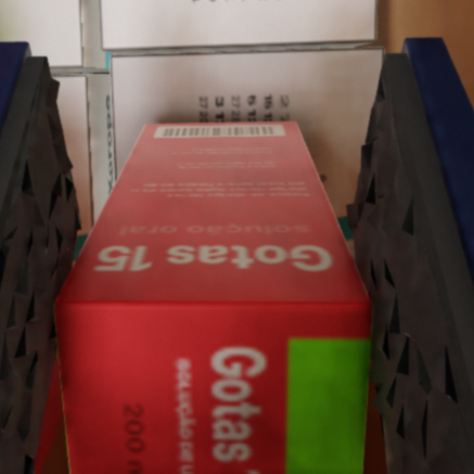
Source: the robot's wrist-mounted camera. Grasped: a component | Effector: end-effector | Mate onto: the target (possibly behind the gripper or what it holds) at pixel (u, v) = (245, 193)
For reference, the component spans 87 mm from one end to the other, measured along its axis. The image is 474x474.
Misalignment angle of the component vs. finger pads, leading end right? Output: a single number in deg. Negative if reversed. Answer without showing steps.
0.5
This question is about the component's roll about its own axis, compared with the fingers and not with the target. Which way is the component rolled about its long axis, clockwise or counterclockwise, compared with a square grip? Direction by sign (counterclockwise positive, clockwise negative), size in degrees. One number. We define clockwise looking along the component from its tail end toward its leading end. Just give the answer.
1.1
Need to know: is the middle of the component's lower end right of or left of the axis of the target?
Left
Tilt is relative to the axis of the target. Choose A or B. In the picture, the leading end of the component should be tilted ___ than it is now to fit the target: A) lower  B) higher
A
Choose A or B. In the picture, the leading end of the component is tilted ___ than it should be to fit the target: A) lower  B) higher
B
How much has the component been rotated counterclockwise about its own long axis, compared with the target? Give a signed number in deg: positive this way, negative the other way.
-0.2
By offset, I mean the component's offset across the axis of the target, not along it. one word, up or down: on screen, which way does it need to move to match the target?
up
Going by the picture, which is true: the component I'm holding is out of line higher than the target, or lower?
lower
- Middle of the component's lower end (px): (221, 207)
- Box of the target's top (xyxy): [107, 45, 385, 326]
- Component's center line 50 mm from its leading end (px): (217, 308)
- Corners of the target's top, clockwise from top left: (107, 53), (385, 45), (377, 326), (119, 326)
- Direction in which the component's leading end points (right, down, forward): [0.08, -0.33, 0.94]
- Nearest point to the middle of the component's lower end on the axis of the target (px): (246, 196)
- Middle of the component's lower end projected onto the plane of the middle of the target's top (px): (221, 203)
